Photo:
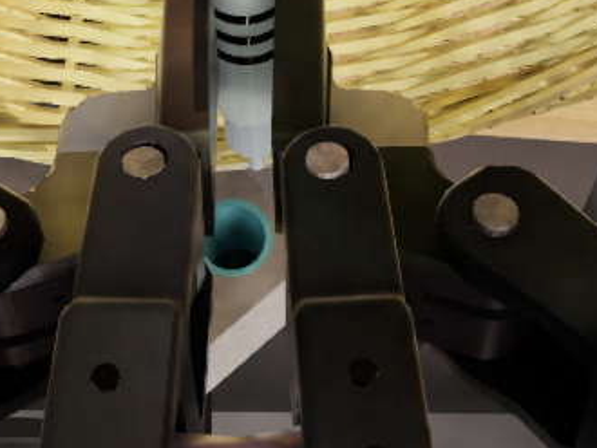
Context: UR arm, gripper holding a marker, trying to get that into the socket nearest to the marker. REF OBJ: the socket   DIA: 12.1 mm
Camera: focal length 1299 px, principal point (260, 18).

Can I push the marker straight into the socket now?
Not yet. Tilt the marker's tail end 18.6 degrees toward the viewer, pivoting on its leading end. Shift the marker 5.3 mm to the left and 0.6 mm toward the viewer. Then push it straight in.
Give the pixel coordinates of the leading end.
(257, 167)
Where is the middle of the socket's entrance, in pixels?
(232, 237)
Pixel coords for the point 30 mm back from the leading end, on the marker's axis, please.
(248, 36)
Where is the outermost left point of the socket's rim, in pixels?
(199, 240)
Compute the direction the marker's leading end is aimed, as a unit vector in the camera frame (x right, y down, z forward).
[0.04, 0.71, 0.70]
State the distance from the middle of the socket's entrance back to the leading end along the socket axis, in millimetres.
33.8 mm
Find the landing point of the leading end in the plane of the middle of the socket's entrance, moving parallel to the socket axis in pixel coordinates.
(260, 231)
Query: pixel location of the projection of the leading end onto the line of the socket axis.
(224, 174)
